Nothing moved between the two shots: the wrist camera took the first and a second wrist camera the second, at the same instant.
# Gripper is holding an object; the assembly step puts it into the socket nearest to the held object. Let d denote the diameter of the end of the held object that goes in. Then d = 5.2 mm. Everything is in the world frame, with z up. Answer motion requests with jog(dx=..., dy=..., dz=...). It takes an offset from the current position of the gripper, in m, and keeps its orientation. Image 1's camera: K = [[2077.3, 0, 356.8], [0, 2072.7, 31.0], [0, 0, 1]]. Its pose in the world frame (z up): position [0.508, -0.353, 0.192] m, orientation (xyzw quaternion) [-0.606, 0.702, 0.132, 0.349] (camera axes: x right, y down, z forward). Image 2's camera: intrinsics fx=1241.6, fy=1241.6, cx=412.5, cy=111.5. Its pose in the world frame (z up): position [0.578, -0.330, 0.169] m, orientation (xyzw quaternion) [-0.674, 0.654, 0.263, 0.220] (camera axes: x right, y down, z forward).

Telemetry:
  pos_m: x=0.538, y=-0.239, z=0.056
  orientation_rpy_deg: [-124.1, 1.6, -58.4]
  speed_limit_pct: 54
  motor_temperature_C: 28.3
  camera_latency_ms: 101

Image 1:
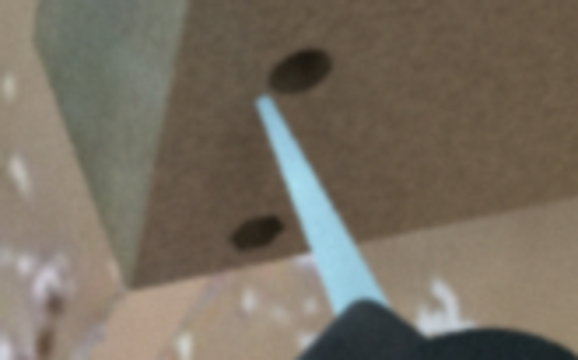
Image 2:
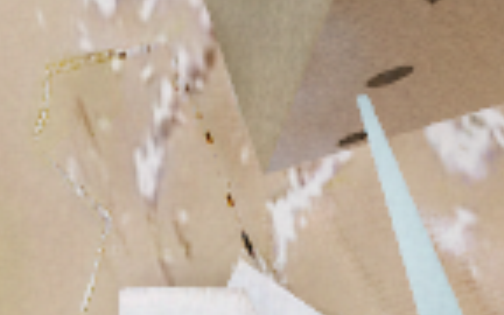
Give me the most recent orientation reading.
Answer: [-124.1, 1.6, -58.4]
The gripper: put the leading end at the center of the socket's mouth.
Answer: jog(dx=0.003, dy=-0.003, dz=-0.002)
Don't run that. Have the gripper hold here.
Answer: jog(dx=0.000, dy=0.000, dz=0.000)
